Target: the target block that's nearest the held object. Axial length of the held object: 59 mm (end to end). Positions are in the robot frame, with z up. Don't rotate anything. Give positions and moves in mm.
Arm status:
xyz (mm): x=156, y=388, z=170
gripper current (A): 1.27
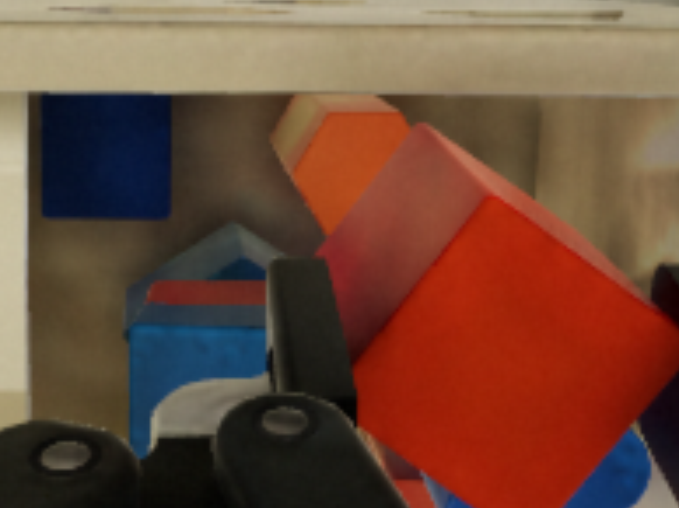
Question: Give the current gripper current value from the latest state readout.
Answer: 1.27 A

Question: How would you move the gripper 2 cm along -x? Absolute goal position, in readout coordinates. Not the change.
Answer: x=136, y=388, z=170
